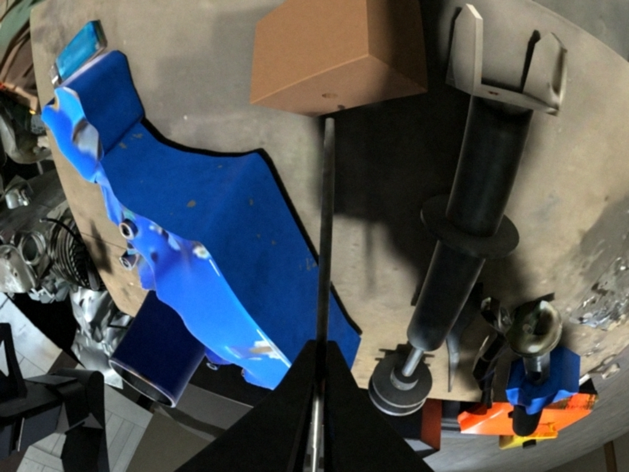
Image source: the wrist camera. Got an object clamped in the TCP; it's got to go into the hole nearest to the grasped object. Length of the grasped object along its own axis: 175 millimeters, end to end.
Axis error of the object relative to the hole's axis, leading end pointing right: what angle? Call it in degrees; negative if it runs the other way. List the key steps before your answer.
Leading end at (330,119)
50 mm back along its center line: (325,259)
If it were straight, that would be at (327,257)
The difference has a component of 1.7 px left
At about 2.82 px/mm, that's 1.7 / 2.82 = 0.6 mm
Its tail end leans asin(0.6 / 50) = 1° that way, so its leading end points right
So: +1

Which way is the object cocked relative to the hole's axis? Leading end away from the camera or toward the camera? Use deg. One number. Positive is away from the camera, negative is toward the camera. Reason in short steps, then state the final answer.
Leading end at (330,119)
50 mm back along its center line: (325,259)
If it were straight, that would be at (327,257)
The difference has a component of 2.8 px toward the camera
At about 0.58 px/mm, that's 2.8 / 0.58 = 4.8 mm
Its tail end leans asin(4.8 / 50) = 6° that way, so its leading end points away from the camera
So: +6

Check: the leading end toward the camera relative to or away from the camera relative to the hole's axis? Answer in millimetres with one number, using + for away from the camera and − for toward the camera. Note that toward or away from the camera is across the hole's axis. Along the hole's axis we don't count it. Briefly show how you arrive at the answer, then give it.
Leading end at (330,119), hole at (330,95)
Gap along the axis ≈ 10.2 mm
Pushed straight in, it lands at (330,93)
Its miss has a component of 2.2 px toward the camera
Scale that way ≈ 0.89 px/mm
Offset = 2.2 / 0.89 = 2.5 mm
So: -2.5
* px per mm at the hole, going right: 2.7
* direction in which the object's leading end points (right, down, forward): [0.04, -1.00, -0.03]
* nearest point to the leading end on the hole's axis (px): (329,121)
